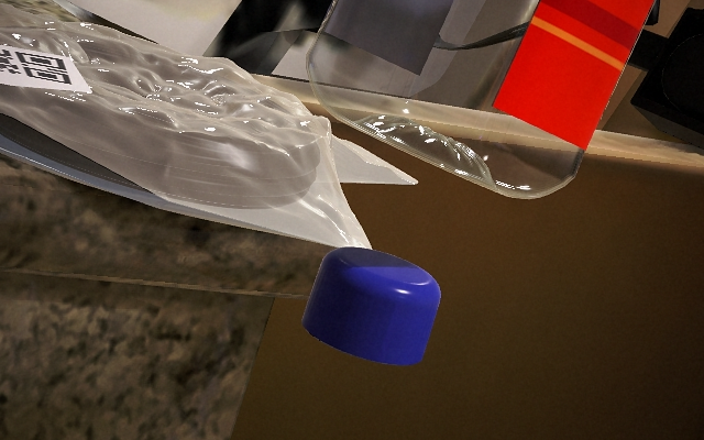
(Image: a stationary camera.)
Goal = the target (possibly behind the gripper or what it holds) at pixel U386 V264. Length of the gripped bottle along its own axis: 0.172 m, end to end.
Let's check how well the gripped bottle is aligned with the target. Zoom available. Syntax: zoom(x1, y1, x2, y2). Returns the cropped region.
zoom(300, 0, 680, 380)
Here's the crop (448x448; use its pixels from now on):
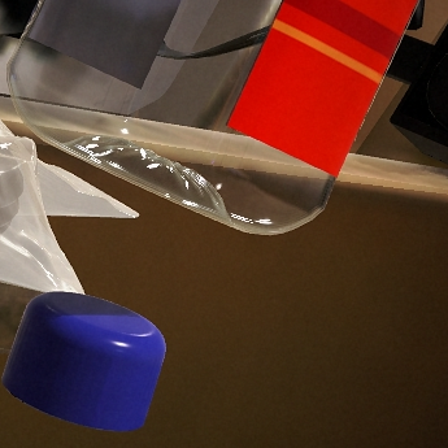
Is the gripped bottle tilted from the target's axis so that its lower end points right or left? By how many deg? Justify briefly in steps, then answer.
Lower end at [144, 186]
30 mm back along its center line: [205, 53]
If it were straight, that would be at [189, 49]
The difference has a component of 16.6 px right
At about 4.91 px/mm, that's 16.6 / 4.91 = 3.4 mm
Its rear end leans asin(3.4 / 30) = 7° that way, so its lower end points left
Final answer: Left, 7°
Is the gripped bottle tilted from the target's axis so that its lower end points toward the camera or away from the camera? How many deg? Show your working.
If it were straight, the gripped bottle would be seen about 78° from end-on
It's seen about 89° from end-on
Its rear end leans 89 - 78 = 11° away from the camera, so its lower end points toward the camera
Final answer: Toward, 11°
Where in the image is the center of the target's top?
[101, 312]
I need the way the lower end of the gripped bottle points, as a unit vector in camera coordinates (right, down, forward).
[-0.41, 0.91, 0.05]
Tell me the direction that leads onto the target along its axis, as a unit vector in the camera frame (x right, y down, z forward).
[-0.29, 0.92, 0.24]
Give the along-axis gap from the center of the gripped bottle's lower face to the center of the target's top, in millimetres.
28.1 mm
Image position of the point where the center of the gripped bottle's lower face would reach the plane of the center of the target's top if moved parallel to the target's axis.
[103, 312]
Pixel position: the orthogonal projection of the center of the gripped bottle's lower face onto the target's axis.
[142, 186]
